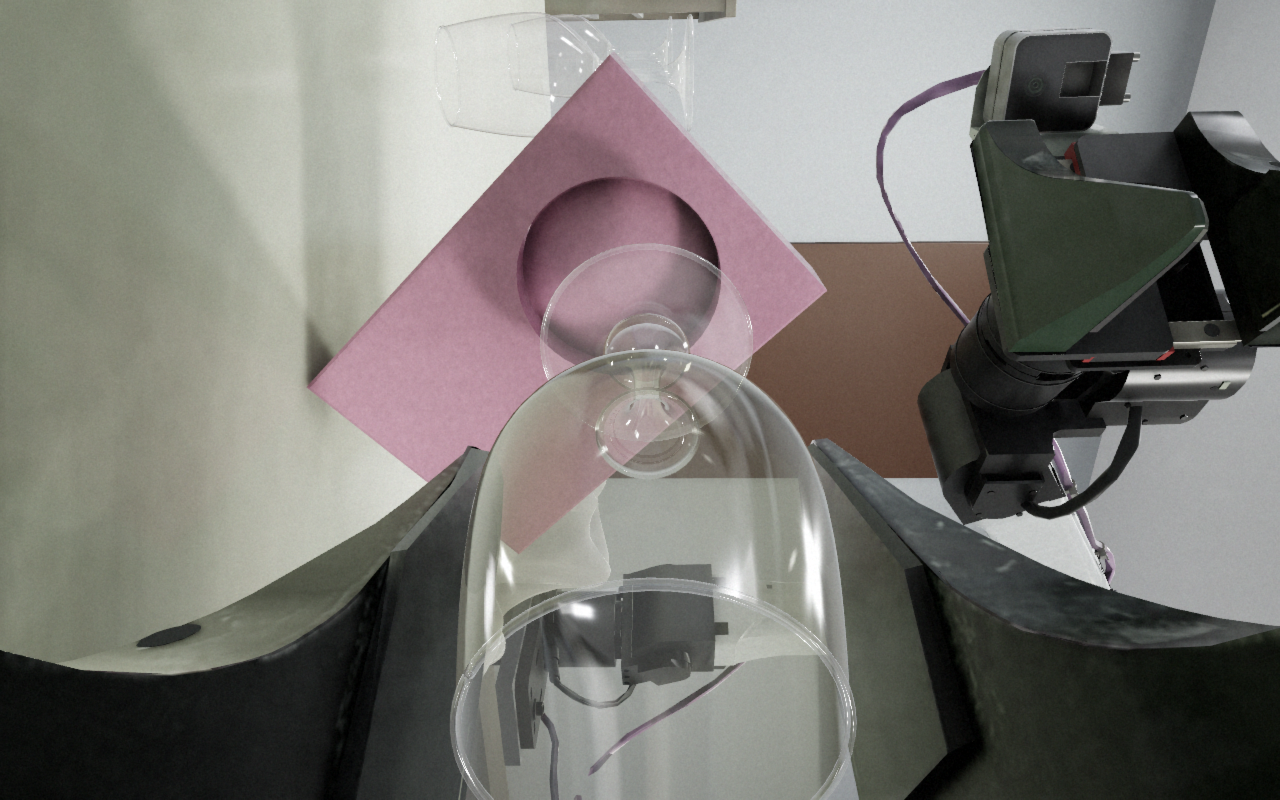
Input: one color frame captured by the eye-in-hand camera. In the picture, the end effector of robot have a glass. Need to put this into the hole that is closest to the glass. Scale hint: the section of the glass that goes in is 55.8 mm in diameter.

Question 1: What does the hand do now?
Shift the glass 8.9 mm to the left and 11.1 mm nearer to the camera. Then slide it straight in.
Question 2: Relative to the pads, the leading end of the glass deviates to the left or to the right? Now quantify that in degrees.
Right, 1°
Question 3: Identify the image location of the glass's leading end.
(646, 346)
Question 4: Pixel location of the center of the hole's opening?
(618, 281)
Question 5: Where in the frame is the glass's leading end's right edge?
(751, 354)
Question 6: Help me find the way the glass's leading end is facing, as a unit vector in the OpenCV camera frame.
[0.00, -0.45, 0.89]
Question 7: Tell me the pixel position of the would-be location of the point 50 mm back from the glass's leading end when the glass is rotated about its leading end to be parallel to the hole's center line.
(643, 436)
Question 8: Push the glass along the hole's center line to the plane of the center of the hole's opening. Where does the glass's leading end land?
(647, 321)
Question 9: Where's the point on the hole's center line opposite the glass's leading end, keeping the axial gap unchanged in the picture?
(615, 303)
